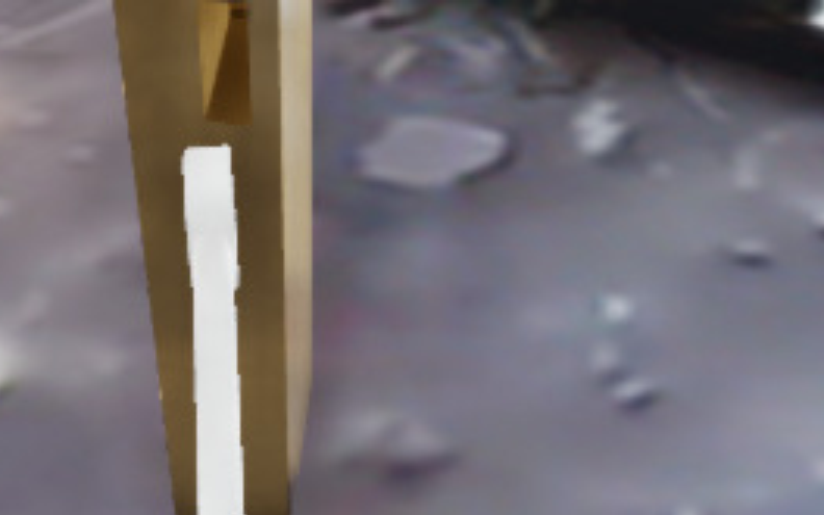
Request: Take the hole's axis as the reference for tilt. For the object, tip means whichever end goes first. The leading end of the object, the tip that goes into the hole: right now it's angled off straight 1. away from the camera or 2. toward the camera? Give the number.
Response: 1
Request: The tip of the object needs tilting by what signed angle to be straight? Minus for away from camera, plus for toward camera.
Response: +2°
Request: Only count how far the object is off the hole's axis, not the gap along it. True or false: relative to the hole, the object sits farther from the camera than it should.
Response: True
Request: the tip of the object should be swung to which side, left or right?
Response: right
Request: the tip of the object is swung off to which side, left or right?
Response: left
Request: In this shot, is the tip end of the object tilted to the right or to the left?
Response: It's tilted to the left.
